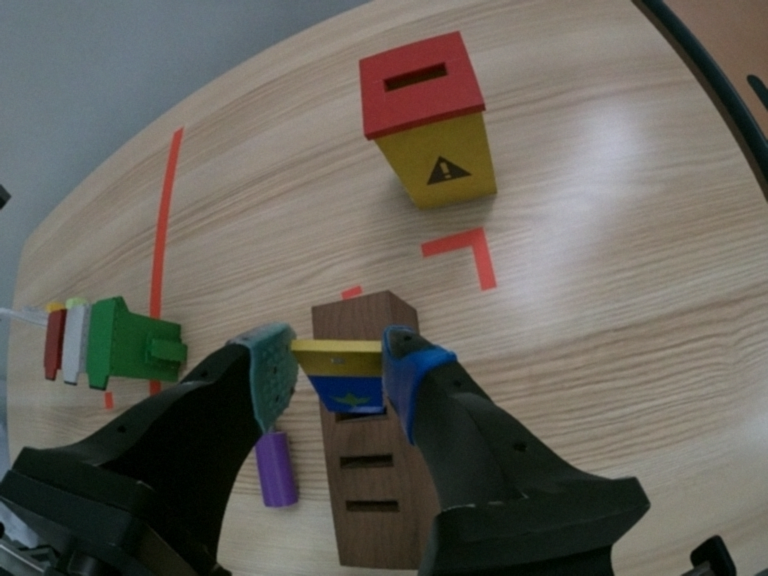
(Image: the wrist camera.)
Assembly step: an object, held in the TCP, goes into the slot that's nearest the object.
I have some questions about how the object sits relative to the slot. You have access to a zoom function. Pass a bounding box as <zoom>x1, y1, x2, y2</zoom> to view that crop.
<zoom>120, 200, 430, 510</zoom>
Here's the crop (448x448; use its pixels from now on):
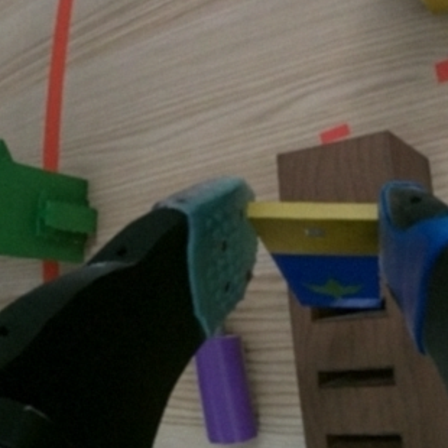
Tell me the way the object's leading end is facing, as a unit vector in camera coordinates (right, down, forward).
[0.01, 0.53, 0.85]
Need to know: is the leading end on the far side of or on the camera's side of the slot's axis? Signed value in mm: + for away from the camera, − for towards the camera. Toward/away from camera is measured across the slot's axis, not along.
-4.3
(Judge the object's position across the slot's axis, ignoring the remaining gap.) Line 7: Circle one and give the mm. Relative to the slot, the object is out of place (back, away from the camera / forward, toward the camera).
Forward, toward the camera, 4.3 mm
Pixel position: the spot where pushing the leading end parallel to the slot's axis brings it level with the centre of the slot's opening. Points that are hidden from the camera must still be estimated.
(356, 300)
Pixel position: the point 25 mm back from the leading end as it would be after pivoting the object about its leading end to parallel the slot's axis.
(304, 307)
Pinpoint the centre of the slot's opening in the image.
(346, 310)
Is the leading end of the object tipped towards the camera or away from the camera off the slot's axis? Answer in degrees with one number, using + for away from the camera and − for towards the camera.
22
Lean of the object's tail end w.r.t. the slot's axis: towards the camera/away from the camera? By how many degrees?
22° towards
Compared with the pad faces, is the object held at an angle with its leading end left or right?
right
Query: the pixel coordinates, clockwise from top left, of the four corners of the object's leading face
(301, 296), (381, 298), (380, 307), (301, 306)
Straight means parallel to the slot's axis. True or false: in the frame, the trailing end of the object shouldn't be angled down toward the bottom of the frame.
False
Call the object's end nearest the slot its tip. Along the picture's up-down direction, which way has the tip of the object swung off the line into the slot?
Downward
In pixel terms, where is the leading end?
(340, 302)
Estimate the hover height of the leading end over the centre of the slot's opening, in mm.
12.9
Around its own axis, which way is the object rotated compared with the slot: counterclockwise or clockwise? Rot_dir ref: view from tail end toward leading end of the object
clockwise
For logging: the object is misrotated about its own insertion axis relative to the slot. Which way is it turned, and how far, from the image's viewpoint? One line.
clockwise 4 degrees
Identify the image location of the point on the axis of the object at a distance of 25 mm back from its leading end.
(334, 281)
